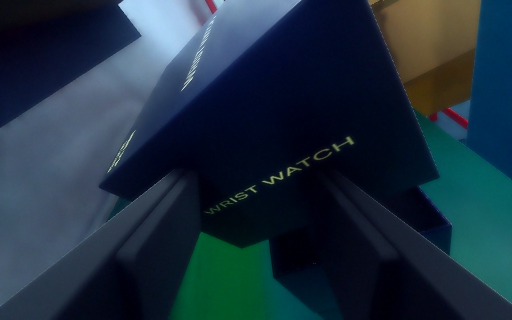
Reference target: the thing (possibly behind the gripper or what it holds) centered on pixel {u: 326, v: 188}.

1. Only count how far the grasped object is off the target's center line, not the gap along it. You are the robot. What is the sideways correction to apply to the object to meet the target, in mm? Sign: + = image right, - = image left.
+2 mm

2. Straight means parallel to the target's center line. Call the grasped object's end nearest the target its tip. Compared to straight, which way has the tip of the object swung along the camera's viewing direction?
Away from the camera

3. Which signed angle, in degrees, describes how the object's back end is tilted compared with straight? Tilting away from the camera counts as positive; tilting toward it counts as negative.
-3°

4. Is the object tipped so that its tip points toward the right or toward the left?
Its tip points toward the right.

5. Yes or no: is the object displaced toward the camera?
No

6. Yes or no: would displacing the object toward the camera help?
Yes

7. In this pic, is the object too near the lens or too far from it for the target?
Too far

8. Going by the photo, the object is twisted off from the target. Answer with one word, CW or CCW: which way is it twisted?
CW
